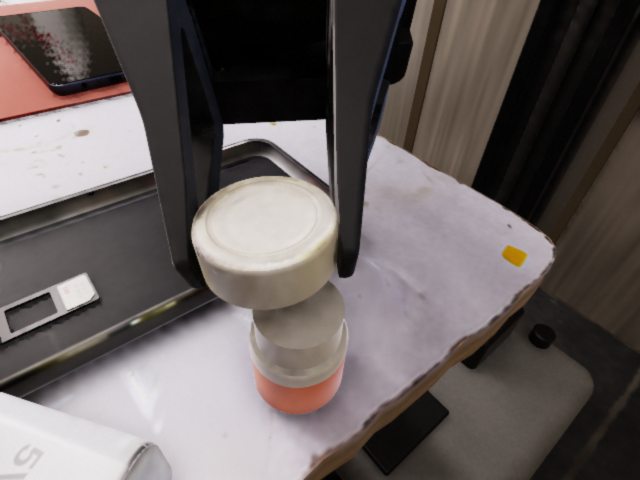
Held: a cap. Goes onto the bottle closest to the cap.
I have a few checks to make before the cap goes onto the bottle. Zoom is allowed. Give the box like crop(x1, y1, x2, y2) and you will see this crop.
crop(110, 150, 350, 390)
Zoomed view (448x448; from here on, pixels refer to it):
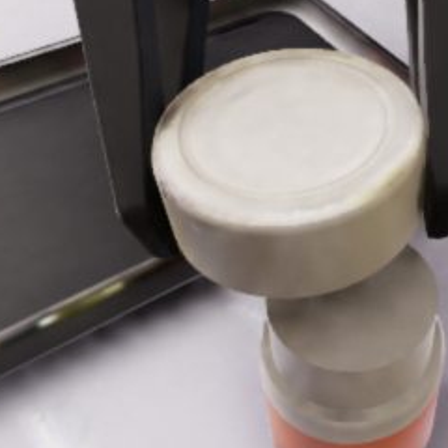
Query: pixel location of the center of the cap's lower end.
(300, 197)
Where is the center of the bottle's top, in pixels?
(352, 293)
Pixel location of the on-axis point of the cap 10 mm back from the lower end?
(292, 136)
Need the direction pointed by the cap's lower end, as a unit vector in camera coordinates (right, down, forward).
[0.01, 0.74, 0.68]
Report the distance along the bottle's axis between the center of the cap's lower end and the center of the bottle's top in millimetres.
16.5 mm
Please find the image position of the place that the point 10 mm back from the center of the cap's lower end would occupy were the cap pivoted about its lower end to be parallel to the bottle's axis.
(297, 137)
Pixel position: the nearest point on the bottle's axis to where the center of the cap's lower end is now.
(353, 211)
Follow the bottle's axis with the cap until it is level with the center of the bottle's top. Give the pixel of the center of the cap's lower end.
(304, 279)
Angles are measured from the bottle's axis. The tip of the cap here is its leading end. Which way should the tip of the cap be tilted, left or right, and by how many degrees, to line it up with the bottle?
Left, 3 degrees
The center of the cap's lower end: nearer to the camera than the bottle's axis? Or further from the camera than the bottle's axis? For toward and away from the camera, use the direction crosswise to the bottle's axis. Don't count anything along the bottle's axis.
Further
